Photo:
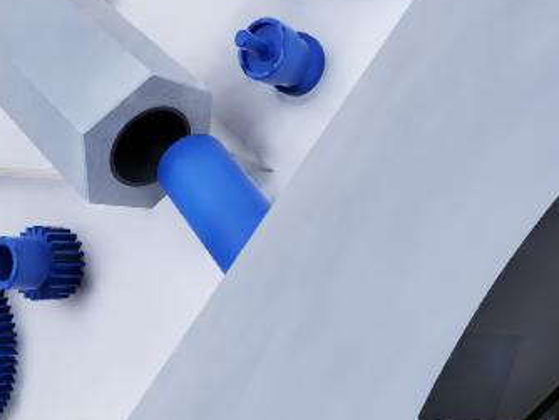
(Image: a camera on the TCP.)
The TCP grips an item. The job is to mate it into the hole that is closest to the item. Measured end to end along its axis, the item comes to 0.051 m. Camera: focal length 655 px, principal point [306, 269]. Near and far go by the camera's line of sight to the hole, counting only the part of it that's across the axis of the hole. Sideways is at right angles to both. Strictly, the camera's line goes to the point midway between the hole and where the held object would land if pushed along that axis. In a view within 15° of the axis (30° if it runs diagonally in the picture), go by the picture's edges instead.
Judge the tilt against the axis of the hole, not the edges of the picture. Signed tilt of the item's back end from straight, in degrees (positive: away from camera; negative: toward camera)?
-7°
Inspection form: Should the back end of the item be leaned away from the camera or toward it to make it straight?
The back end should be leaned 7° away from the camera.
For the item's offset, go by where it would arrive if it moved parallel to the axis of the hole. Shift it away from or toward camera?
Toward
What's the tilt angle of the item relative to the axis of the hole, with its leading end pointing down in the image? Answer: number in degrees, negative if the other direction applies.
-7
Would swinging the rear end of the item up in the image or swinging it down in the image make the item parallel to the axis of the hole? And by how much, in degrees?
7° up
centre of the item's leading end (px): [190, 163]
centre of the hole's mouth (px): [151, 147]
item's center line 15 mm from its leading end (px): [226, 209]
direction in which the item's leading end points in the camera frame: [-0.54, -0.66, 0.53]
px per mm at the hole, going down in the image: 5.2
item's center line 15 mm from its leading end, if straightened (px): [237, 207]
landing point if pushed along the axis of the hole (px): [178, 152]
